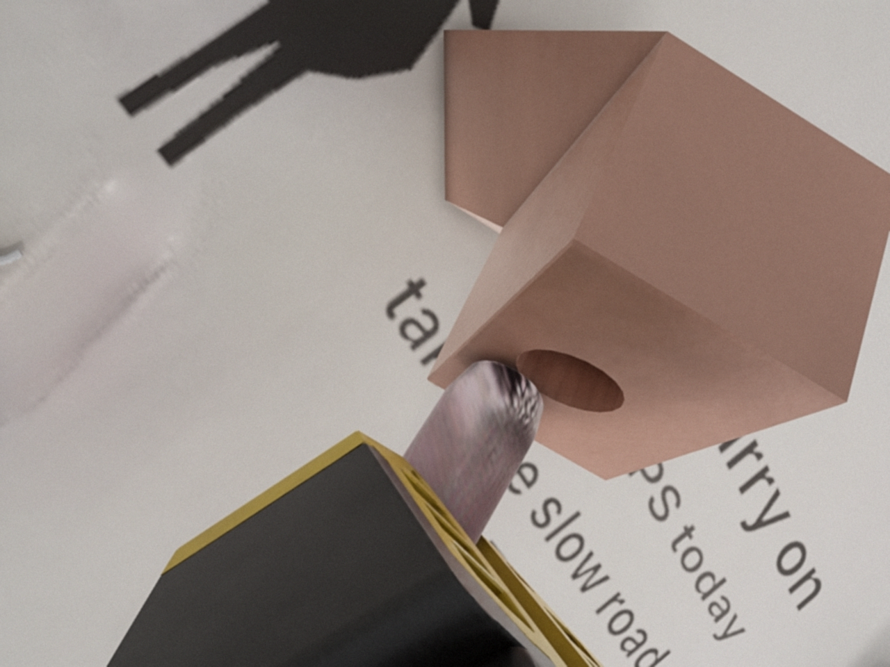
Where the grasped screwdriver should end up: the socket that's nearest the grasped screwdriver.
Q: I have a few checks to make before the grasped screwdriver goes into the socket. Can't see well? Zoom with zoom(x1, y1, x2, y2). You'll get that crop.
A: zoom(320, 210, 710, 600)
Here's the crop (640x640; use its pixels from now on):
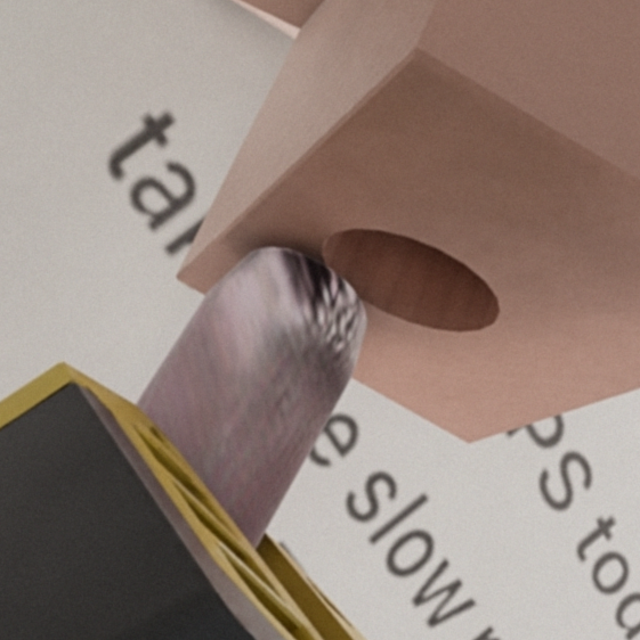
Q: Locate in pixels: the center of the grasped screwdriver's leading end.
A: (311, 282)
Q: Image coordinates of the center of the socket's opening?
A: (409, 282)
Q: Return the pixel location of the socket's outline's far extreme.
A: (391, 315)
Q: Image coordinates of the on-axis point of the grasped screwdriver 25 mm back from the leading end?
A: (206, 455)
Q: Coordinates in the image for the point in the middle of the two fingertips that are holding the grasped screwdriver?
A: (152, 499)
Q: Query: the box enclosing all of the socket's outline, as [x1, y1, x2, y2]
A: [322, 229, 499, 331]
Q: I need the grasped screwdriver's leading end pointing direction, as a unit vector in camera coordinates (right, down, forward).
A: [0.49, -0.73, 0.47]
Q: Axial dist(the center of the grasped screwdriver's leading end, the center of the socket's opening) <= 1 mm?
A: yes
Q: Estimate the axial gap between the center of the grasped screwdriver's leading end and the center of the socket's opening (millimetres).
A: 0.1 mm
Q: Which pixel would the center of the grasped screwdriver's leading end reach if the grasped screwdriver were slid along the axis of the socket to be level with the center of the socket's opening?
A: (311, 281)
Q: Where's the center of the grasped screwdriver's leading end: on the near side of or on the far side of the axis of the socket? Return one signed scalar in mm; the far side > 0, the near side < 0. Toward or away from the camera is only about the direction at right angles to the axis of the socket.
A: 10.6
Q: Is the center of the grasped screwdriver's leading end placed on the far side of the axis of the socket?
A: yes
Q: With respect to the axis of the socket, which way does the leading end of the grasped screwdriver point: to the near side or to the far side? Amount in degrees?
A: far side, 5 degrees
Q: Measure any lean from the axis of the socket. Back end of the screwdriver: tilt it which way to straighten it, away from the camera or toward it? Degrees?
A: Away from the camera, 5°
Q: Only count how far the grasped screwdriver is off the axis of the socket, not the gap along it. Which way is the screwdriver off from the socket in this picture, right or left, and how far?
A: Left, 10.1 mm
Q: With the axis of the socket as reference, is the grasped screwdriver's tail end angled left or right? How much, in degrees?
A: left, 6 degrees
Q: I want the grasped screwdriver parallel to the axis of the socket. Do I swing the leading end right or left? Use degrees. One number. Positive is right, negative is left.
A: -6
